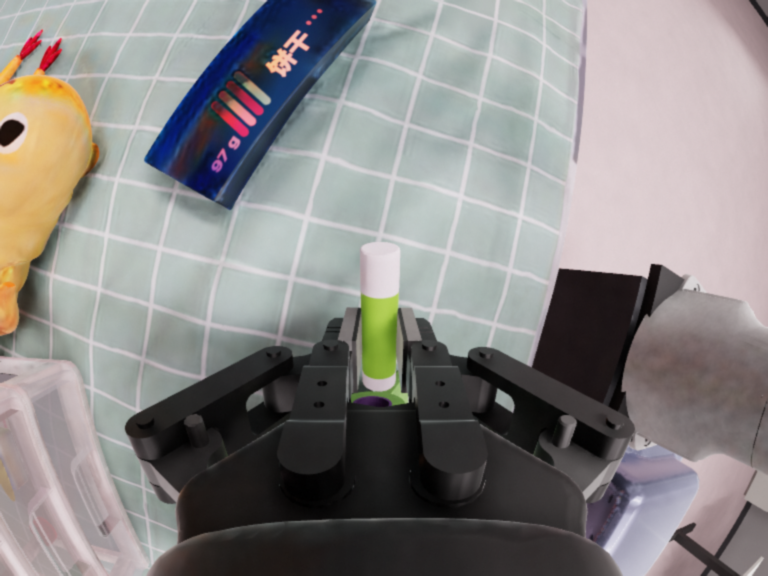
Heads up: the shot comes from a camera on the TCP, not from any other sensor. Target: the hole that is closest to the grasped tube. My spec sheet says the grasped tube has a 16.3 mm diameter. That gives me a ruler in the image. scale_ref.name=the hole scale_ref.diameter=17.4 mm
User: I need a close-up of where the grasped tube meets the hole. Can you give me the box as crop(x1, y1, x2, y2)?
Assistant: crop(250, 250, 460, 460)
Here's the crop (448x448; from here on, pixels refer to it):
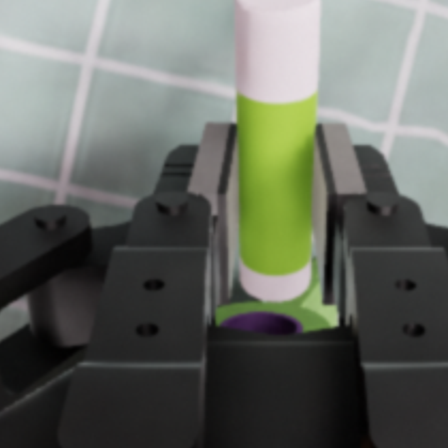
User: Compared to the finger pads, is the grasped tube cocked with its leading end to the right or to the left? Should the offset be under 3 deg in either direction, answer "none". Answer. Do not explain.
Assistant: none
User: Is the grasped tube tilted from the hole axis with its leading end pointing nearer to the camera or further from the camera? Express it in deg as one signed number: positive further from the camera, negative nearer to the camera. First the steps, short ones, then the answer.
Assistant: If it were straight, the grasped tube would be seen about 69° from end-on
It's seen about 49° from end-on
Its rear end leans 69 - 49 = 20° nearer to the camera, so its leading end points further from the camera
Answer: 20
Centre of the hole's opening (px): (260, 327)
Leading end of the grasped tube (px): (275, 280)
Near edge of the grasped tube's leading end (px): (275, 303)
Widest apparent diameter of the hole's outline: 72 px
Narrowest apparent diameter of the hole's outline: 29 px
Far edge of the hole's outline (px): (261, 313)
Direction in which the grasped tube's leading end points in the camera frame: [-0.01, 0.90, 0.44]
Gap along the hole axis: 13.1 mm
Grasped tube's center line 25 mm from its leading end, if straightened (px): (275, 176)
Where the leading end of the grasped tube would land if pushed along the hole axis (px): (275, 330)
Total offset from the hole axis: 3.8 mm
